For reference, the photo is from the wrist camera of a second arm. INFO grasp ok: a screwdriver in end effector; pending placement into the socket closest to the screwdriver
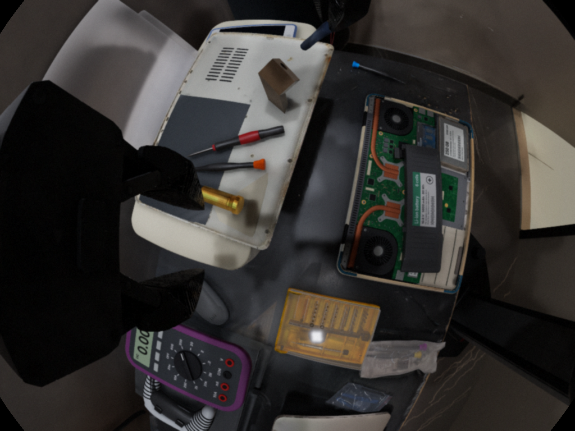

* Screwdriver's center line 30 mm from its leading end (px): (321, 32)
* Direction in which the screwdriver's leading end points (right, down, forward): [-0.70, 0.42, 0.58]
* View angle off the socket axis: 76°
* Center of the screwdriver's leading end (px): (301, 48)
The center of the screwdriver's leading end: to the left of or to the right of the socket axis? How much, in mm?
Left, 1.3 mm
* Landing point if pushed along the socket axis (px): (282, 66)
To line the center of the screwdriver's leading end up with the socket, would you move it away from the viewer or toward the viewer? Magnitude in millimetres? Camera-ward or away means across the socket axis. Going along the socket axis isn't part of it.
Unclear from this view: somewhere between 1.0 mm away and 23.0 mm away. I'd look again from closer, or from another side.
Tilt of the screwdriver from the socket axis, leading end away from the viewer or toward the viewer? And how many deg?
Can't tell exactly from this view: probably between 16° toward and 12° away. I'd look again from closer, or from another side.
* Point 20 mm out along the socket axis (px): (295, 55)
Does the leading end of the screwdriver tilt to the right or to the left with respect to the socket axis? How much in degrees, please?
0°
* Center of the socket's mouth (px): (283, 66)
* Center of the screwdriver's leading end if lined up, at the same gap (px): (303, 49)
